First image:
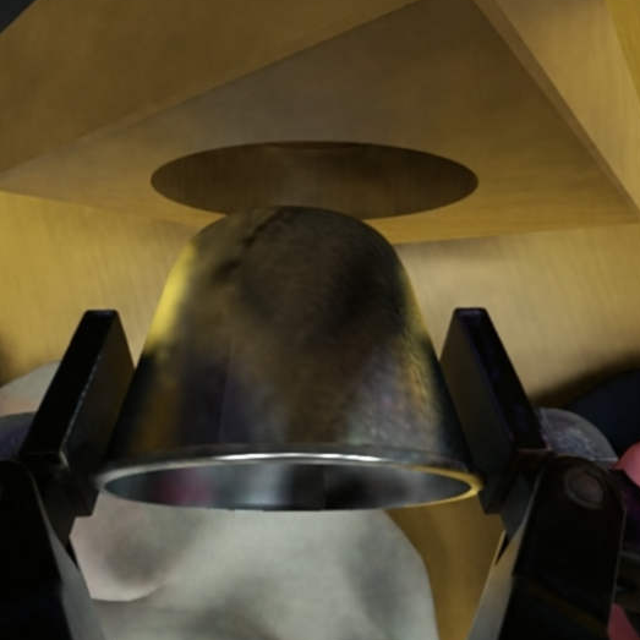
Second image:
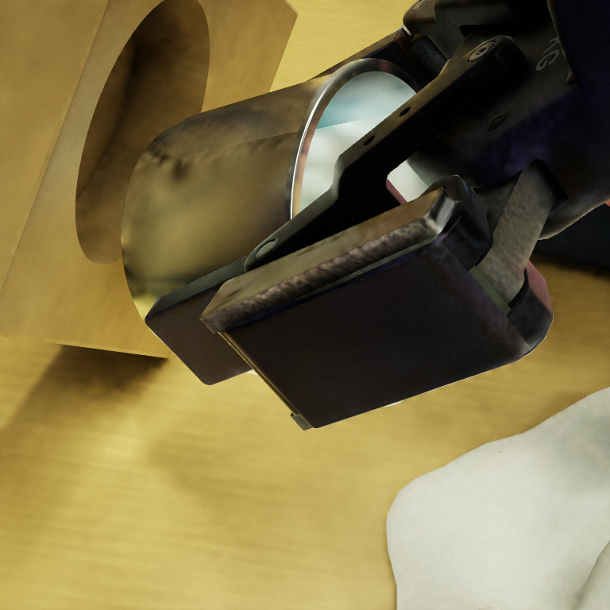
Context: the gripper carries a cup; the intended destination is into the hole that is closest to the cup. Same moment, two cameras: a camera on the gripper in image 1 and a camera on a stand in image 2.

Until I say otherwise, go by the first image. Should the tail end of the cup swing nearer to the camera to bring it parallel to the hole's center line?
No
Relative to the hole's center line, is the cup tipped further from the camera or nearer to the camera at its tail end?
Nearer
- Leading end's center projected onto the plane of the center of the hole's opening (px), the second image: (138, 220)
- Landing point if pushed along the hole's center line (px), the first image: (290, 216)
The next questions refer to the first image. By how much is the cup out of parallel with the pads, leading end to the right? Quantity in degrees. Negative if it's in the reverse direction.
+1
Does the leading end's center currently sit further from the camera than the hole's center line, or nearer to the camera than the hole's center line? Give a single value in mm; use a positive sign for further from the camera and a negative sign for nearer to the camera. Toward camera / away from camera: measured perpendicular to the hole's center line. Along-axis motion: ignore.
+25.7
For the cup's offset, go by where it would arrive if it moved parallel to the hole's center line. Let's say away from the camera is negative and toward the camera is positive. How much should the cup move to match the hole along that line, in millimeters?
+25.7 mm
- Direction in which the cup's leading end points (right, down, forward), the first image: [0.00, -0.86, 0.51]
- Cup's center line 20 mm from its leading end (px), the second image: (255, 237)
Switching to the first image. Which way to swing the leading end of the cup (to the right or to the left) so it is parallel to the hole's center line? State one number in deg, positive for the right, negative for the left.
+1
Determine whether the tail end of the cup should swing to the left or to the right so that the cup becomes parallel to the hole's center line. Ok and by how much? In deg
Left, 1°
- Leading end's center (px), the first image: (289, 268)
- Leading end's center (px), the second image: (189, 239)
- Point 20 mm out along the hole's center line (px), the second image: (221, 158)
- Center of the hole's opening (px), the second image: (146, 131)
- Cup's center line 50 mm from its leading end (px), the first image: (288, 464)
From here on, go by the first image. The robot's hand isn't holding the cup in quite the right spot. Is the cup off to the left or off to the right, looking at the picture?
It's off to the left.
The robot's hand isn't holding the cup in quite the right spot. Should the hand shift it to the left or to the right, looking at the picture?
It should shift it to the right.
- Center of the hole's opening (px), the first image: (312, 194)
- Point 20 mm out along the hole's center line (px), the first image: (311, 285)
